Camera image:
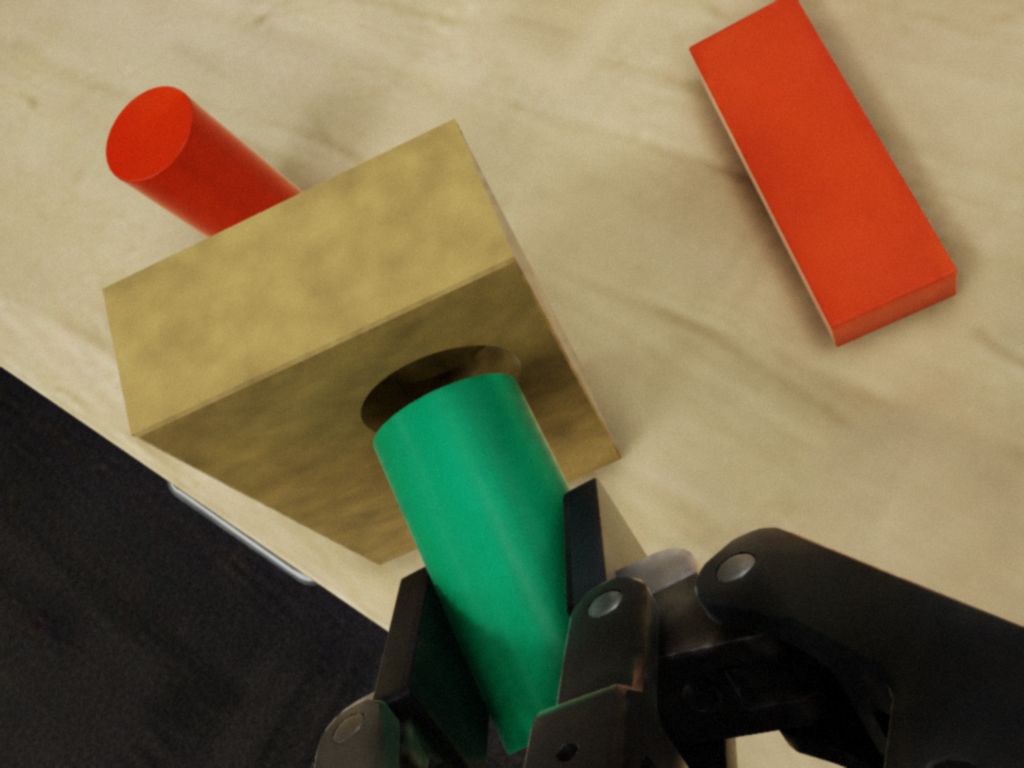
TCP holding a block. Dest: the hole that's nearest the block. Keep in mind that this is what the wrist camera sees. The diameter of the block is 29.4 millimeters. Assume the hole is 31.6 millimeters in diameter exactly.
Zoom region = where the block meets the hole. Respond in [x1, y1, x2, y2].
[130, 268, 630, 768]
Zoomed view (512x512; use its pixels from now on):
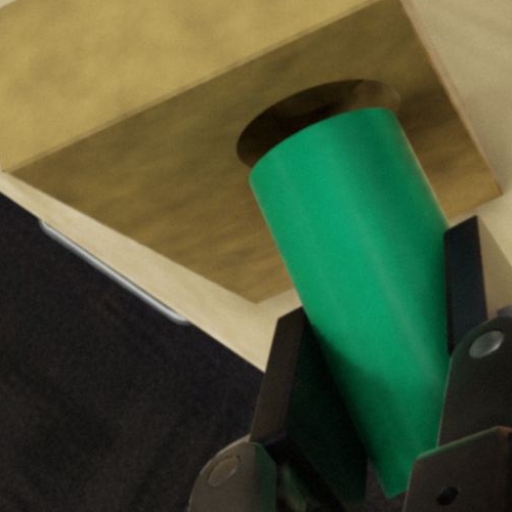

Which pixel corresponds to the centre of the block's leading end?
x=322, y=149

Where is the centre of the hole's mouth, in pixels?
x=319, y=128

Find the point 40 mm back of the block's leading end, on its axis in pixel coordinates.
x=416, y=350

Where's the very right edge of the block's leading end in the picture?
x=395, y=115

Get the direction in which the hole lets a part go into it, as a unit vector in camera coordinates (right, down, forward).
[-0.33, -0.84, 0.43]

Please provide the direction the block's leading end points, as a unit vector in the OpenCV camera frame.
[-0.42, -0.85, 0.32]

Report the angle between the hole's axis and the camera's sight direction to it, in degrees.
63 degrees

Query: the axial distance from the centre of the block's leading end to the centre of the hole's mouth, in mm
4.1 mm

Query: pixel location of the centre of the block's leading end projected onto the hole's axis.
x=326, y=147

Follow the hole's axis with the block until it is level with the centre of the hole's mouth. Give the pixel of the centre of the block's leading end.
x=316, y=130

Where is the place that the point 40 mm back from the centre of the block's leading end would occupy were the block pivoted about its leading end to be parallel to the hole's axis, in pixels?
x=396, y=353

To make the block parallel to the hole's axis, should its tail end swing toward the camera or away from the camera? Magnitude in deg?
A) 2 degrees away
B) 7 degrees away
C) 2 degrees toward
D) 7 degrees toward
D

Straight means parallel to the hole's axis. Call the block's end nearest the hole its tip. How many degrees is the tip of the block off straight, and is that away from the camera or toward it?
7°, toward the camera

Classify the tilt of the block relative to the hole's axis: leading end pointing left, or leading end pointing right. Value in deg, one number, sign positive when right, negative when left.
-5
